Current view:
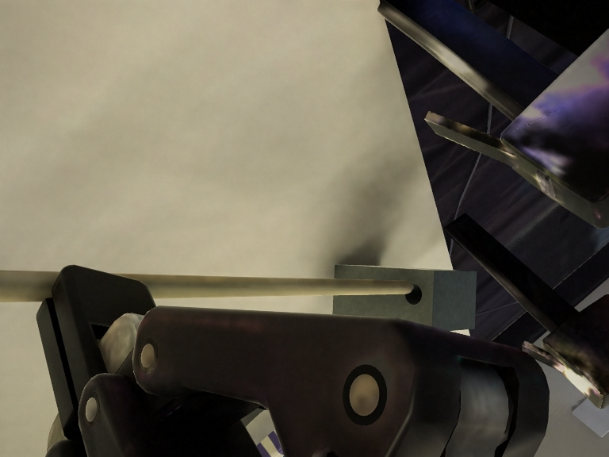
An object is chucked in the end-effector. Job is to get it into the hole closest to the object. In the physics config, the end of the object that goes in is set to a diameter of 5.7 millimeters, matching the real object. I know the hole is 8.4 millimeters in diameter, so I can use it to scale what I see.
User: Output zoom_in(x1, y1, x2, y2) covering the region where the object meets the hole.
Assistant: zoom_in(330, 240, 430, 340)
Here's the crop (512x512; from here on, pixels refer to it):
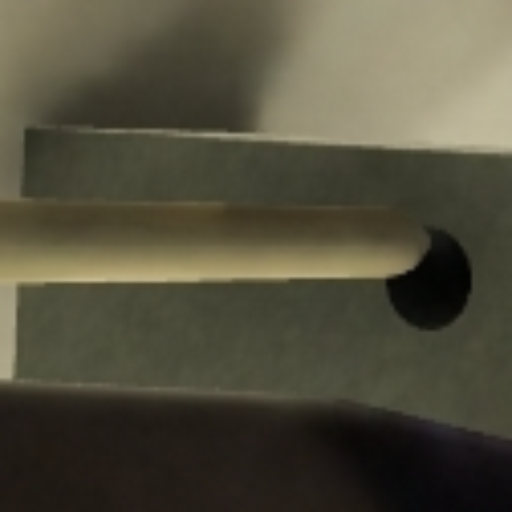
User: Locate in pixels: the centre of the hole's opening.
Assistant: [428, 278]
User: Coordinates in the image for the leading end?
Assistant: [419, 242]
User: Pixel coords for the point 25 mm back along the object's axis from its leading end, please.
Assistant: [265, 241]
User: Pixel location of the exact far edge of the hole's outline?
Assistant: [385, 278]
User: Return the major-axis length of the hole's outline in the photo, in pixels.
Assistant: 104
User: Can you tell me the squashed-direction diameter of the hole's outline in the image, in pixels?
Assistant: 86
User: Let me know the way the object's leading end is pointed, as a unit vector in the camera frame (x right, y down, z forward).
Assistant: [0.59, 0.07, 0.80]
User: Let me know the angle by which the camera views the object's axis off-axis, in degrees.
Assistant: 28
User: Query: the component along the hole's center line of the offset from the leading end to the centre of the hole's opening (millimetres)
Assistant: 0.7
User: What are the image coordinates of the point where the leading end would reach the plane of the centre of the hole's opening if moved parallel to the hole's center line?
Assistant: [424, 242]
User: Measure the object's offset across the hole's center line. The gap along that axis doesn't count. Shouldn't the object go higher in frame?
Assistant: No
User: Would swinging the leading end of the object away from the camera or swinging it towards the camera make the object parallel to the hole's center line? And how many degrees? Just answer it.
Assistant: 8° towards
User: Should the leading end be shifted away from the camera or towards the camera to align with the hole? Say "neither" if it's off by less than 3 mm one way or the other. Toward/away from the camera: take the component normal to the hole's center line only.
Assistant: neither
